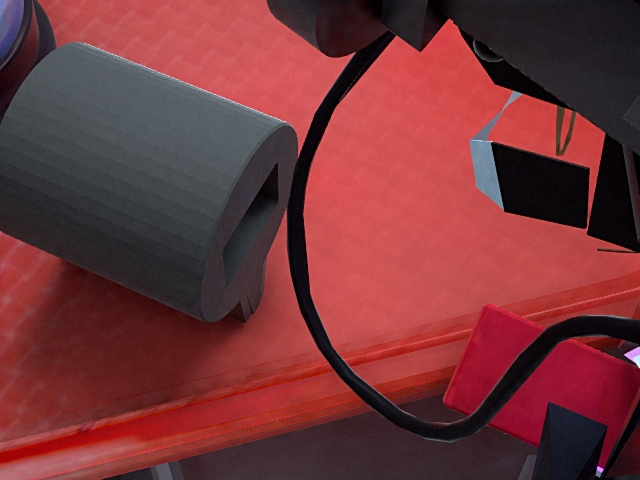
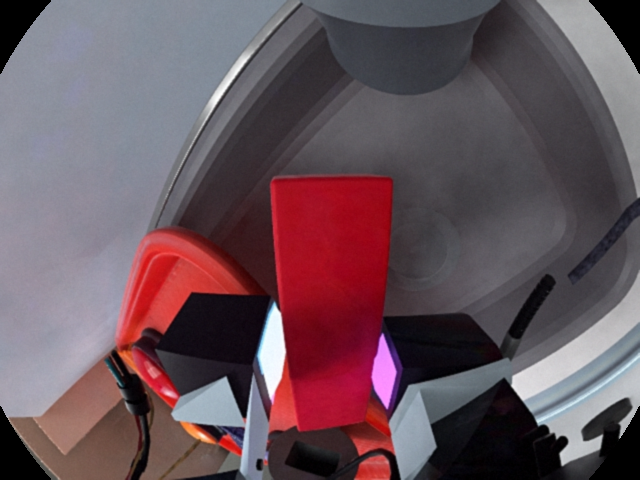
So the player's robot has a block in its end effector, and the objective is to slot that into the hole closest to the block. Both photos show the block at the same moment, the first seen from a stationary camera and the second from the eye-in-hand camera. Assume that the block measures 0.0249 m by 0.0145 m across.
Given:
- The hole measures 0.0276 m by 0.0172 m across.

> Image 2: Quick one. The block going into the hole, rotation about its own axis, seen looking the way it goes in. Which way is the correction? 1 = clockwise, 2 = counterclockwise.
1
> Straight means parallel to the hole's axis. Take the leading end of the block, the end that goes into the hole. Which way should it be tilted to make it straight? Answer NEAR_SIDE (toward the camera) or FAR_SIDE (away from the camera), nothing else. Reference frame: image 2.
FAR_SIDE
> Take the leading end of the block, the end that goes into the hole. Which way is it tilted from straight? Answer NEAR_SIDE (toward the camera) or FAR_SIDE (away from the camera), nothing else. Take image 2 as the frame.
NEAR_SIDE
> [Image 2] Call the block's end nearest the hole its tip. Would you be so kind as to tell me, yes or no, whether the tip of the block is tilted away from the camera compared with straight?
No
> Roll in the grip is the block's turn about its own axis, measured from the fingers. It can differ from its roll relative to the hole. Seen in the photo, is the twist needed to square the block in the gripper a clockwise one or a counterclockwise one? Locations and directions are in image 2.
It's a clockwise twist.
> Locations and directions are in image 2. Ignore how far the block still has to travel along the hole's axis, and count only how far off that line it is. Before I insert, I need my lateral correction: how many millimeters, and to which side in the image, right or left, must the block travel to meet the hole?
7.9 mm, left
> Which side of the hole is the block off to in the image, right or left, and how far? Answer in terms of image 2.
Right, 7.9 mm
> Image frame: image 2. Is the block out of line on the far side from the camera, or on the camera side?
On the far side from the camera, 3.9 mm.
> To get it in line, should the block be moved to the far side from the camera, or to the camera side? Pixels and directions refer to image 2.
To the camera side, 3.9 mm.
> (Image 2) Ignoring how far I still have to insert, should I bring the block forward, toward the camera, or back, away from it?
I should bring it forward.
